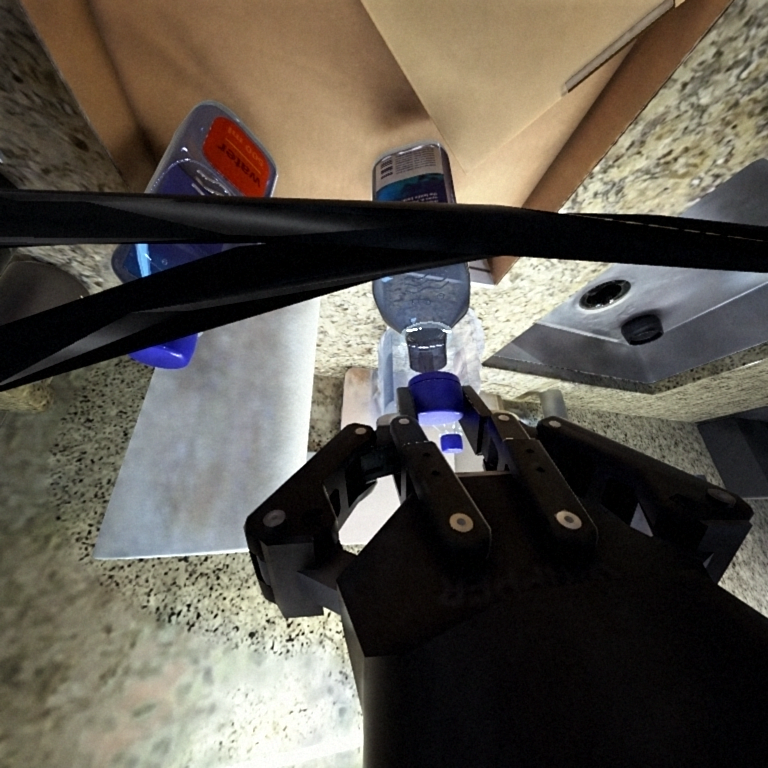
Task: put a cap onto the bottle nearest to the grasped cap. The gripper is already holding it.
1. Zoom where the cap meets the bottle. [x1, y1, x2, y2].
[360, 330, 480, 450]
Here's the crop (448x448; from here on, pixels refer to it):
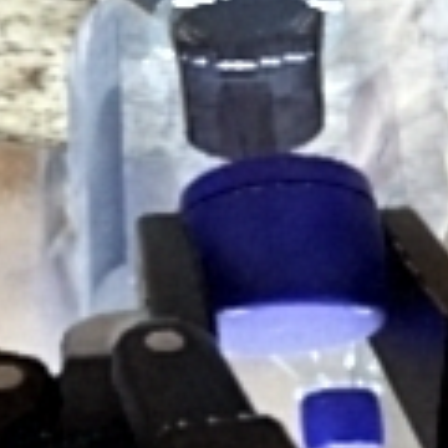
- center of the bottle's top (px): [254, 129]
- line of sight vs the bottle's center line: 62°
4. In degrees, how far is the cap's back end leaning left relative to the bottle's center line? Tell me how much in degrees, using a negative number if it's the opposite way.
0
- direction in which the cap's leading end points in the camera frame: [-0.02, -0.92, 0.40]
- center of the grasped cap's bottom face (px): [273, 193]
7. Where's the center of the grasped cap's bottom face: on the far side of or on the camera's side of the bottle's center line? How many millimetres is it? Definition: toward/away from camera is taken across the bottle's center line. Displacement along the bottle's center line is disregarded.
4.9 mm to the camera's side
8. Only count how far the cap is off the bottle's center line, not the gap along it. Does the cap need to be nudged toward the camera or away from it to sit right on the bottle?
Away from it
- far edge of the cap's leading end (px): [275, 228]
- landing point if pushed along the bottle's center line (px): [265, 113]
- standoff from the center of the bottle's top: 13.7 mm
